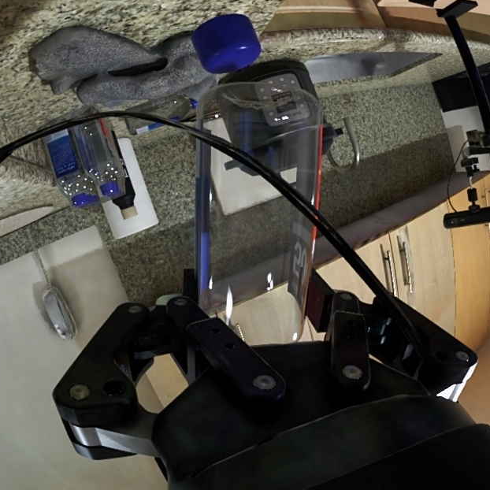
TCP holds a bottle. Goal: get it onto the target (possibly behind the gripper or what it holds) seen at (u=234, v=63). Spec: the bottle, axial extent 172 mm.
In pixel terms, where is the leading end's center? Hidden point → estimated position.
[258, 93]
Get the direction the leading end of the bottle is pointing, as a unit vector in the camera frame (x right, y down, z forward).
[0.02, -0.97, -0.24]
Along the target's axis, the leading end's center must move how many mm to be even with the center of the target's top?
15.2 mm
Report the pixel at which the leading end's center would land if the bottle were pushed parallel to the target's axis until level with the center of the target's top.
[248, 68]
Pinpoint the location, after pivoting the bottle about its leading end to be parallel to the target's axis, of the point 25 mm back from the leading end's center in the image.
[274, 137]
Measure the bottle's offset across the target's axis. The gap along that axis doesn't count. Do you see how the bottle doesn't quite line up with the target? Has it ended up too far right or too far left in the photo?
It's ended up too far right.
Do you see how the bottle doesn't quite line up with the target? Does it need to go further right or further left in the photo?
It needs to go further left.
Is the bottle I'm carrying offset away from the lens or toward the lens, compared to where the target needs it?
It's offset away from the lens.
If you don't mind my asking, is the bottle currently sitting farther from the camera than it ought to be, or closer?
farther
